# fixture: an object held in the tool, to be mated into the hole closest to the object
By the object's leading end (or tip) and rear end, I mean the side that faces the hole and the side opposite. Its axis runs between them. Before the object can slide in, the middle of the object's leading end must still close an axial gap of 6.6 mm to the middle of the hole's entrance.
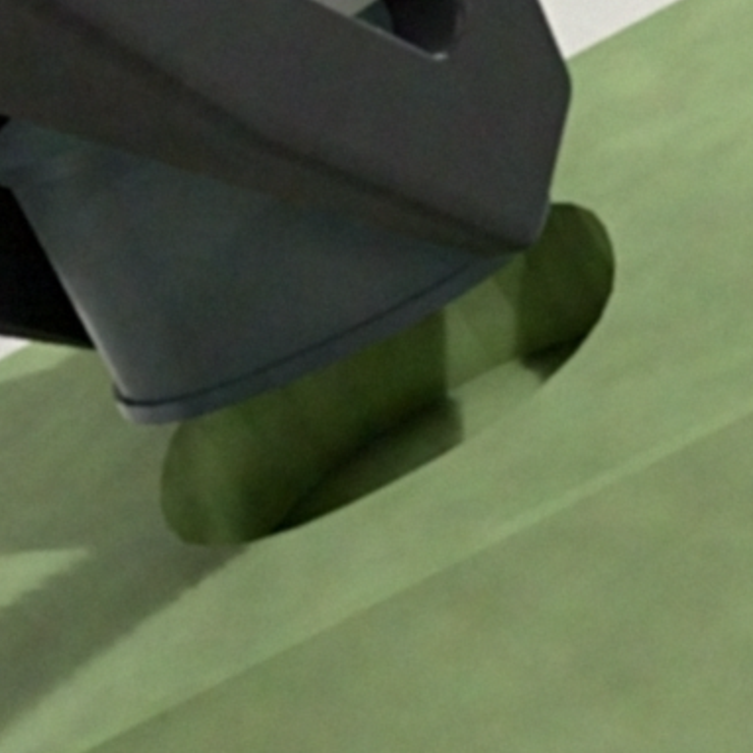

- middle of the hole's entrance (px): (384,367)
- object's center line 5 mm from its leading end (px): (305,235)
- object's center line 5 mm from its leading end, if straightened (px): (300,242)
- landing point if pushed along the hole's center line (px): (384,368)

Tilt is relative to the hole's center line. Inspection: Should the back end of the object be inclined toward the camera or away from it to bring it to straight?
The back end should be inclined 7° toward the camera.

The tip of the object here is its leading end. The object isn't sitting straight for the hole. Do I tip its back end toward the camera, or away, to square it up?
Toward

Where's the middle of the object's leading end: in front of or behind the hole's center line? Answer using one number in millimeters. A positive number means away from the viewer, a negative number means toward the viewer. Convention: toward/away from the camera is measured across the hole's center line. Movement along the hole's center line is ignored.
-0.2

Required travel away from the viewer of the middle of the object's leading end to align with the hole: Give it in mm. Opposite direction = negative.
0.2

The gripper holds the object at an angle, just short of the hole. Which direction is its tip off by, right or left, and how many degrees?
Left, 6 degrees

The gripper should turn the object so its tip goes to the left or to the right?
So the tip goes to the right.
